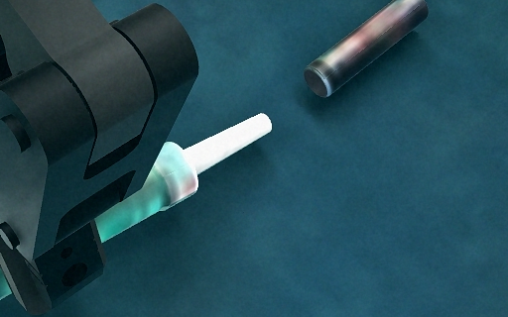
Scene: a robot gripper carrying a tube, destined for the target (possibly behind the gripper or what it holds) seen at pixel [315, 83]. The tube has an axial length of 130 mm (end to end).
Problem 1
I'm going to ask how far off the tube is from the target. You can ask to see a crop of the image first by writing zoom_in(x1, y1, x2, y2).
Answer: zoom_in(190, 50, 390, 250)
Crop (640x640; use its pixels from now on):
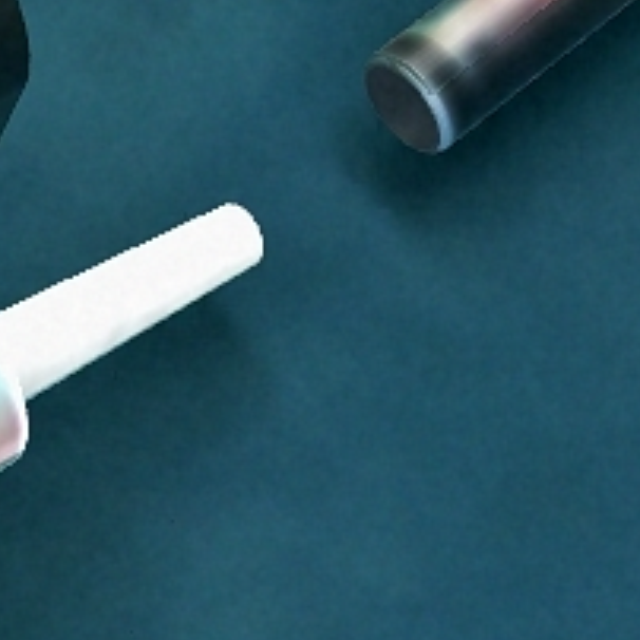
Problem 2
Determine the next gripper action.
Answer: Tilt the tube's back end 8° down in the image and 12° farther from the camera, pivoting on its leading end. Then guide it straight in.
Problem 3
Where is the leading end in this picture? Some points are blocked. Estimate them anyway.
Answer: [241, 234]
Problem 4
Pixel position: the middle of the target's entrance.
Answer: [401, 108]
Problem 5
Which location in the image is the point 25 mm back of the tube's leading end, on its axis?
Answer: [24, 350]
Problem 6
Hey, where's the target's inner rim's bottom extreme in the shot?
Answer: [432, 148]
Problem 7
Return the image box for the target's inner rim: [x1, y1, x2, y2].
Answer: [366, 66, 436, 149]
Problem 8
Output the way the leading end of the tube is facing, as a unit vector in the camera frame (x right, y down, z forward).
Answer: [0.75, -0.42, 0.52]
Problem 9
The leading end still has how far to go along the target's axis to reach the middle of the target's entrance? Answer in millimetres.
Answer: 20.4 mm
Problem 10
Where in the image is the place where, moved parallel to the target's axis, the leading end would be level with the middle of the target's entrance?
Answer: [402, 108]
